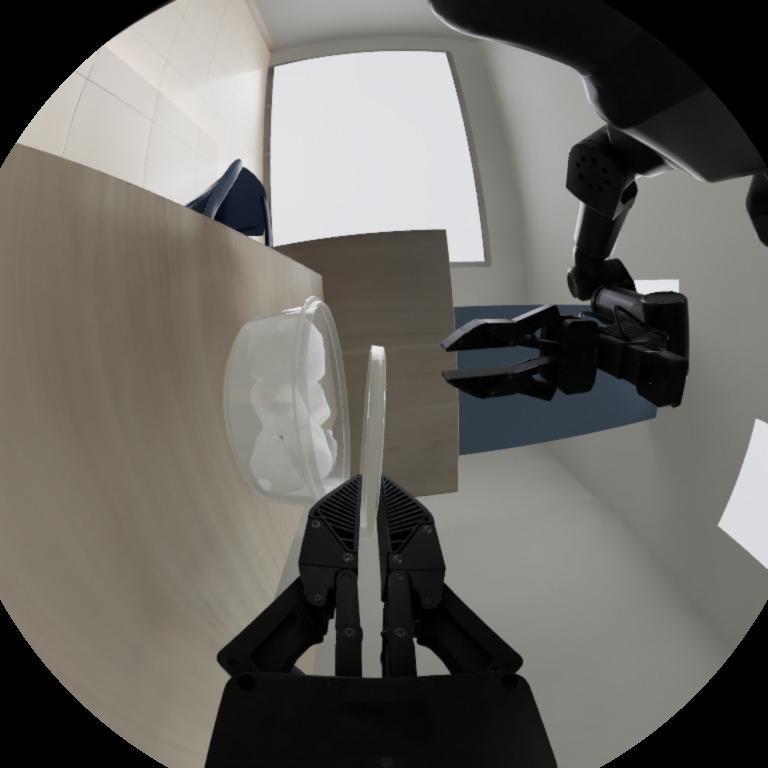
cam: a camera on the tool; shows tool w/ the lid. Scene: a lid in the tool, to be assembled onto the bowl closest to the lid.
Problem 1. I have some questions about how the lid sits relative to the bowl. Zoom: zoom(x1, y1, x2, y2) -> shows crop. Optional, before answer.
zoom(70, 220, 540, 690)
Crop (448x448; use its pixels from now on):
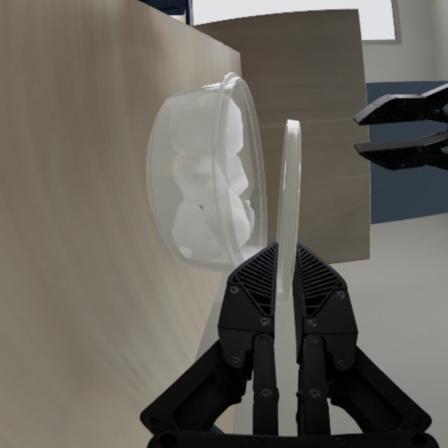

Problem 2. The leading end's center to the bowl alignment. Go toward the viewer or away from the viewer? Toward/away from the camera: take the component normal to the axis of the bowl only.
toward

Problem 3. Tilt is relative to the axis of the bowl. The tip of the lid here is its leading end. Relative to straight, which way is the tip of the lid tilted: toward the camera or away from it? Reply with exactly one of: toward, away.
toward

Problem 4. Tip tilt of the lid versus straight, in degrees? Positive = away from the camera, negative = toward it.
-6°

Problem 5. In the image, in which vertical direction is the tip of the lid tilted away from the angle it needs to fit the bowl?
Up
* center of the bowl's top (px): (252, 177)
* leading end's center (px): (279, 212)
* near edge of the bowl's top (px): (225, 169)
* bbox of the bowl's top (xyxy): [224, 76, 267, 277]
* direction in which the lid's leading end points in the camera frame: [-0.99, -0.08, -0.07]
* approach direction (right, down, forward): [-1.00, 0.09, 0.00]
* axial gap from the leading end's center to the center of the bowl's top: 15.2 mm
